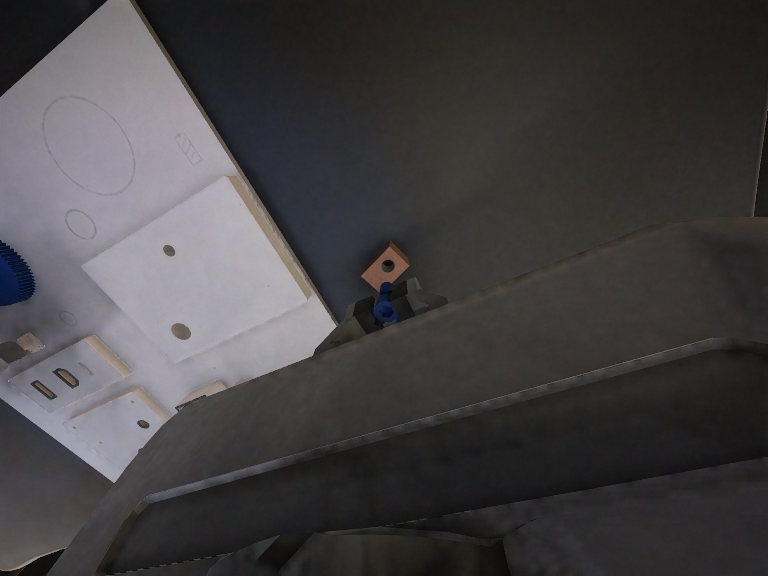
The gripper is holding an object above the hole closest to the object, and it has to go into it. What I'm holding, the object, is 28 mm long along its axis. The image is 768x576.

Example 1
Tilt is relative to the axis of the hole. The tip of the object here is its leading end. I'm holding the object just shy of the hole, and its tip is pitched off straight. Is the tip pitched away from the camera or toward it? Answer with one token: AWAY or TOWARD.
TOWARD

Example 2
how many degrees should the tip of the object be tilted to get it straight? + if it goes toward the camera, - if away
-6.2°

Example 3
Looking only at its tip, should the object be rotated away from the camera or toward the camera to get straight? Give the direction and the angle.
Away from the camera, 6.2°

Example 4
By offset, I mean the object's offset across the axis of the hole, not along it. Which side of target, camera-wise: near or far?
Far.

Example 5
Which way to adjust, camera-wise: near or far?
Near.

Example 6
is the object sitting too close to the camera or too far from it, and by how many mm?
too far from the camera, 3.3 mm
